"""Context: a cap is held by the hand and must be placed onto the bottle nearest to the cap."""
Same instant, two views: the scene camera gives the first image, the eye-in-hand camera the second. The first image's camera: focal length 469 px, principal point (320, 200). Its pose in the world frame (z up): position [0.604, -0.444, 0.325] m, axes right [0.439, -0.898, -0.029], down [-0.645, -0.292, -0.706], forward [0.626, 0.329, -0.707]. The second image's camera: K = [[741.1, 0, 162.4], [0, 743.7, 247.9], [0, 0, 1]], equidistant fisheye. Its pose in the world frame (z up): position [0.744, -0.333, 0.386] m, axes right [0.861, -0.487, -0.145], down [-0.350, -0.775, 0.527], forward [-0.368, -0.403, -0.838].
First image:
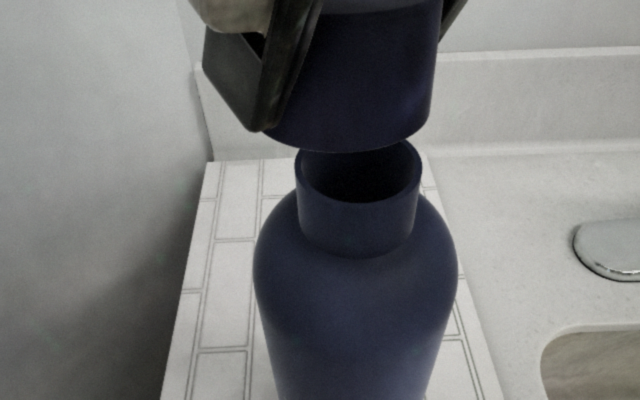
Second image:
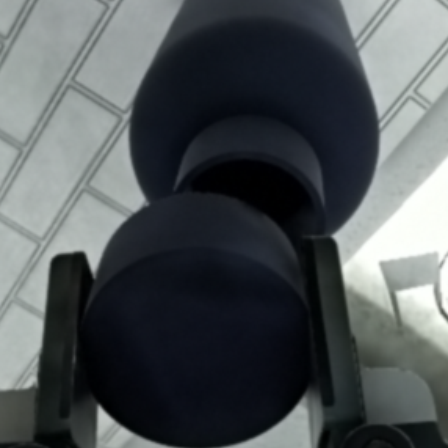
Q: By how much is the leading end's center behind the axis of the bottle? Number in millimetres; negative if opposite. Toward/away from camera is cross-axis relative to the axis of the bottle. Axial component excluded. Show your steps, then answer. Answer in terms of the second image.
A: The second image: leading end at (199, 287), bottle at (246, 223)
The first image: leading end at (339, 109), bottle at (357, 162)
Let g be the gap along the axis, d the offset away from the second image's camera, and s the offset to the right in the second image
s ≈ -8.3 mm
In the second image it looks 14.1 mm out along the axis: 0.5 g + 0.86 d + 0.04 s = 14.1
In the first image it looks 12.6 mm out along the axis: 0.76 g - 0.53 d + 0.37 s = 12.6
Solving: g = 23.0 mm, d = 3.4 mm
=> 3.4

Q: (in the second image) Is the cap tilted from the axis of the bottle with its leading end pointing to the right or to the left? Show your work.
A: Leading end at (199, 287)
20 mm back along its center line: (198, 337)
If it were straight, that would be at (188, 348)
The difference has a component of 8.5 px to the right
At about 5.41 px/mm, that's 8.5 / 5.41 = 1.6 mm
Its tail end leans asin(1.6 / 20) = 5° that way, so its leading end points to the left
=> left

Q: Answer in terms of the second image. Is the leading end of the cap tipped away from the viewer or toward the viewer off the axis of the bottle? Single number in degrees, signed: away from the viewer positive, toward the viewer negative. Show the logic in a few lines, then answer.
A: If it were straight, the cap would be seen about 35° from end-on
It's seen about 28° from end-on
Its tail end leans 35 - 28 = 7° toward the viewer, so its leading end points away from the viewer
=> 7

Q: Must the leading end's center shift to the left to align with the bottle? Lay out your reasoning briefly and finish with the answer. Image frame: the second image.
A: Leading end at (199, 287), bottle at (246, 223)
Gap along the axis ≈ 22.9 mm
Pushed straight on, it lands at (209, 230)
Its miss has a component of 35.6 px to the left
Scale that way ≈ 4.3 px/mm
Offset = 35.6 / 4.3 = 8.3 mm
=> no
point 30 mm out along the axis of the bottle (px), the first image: (361, 67)
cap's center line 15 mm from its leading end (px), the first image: (339, 47)
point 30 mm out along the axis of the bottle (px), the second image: (238, 299)
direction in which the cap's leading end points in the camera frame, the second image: [0.06, -0.42, 0.91]
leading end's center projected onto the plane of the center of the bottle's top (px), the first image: (339, 179)
